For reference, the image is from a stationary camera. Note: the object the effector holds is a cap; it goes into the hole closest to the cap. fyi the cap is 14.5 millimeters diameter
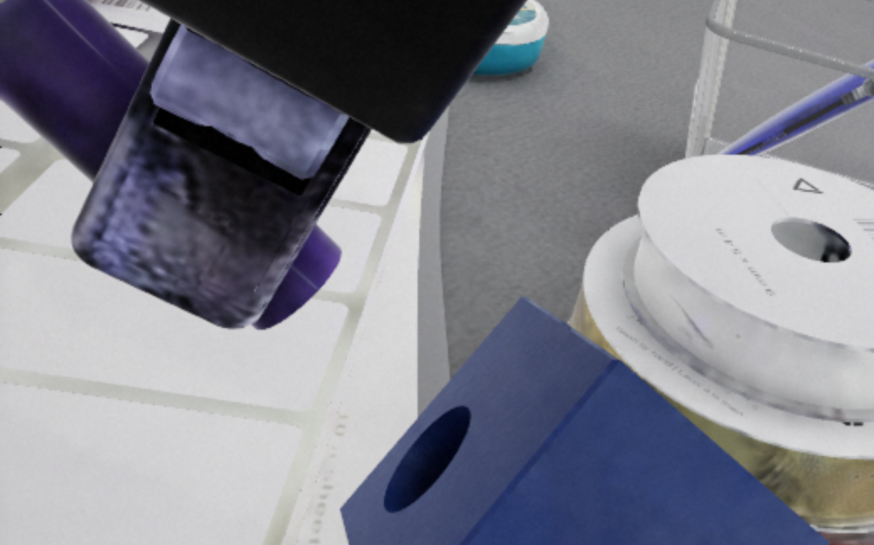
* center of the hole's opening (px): (427, 457)
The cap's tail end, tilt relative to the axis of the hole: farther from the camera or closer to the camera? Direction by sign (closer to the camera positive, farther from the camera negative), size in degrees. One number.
+7
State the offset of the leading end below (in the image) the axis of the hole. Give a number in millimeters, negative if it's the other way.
-7
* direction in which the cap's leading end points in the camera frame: [0.57, 0.69, 0.43]
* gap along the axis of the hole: 28 mm
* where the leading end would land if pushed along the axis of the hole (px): (461, 415)
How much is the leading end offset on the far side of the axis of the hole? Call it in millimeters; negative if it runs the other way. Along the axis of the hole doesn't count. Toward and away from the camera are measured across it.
0
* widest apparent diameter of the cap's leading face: 118 px
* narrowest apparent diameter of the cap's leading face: 31 px
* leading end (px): (299, 288)
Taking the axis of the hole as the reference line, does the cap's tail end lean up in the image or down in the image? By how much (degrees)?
up, 5°
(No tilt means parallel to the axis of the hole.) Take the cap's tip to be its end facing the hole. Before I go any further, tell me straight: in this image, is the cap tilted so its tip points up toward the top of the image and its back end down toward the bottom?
No
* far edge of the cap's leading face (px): (287, 279)
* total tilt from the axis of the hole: 8°
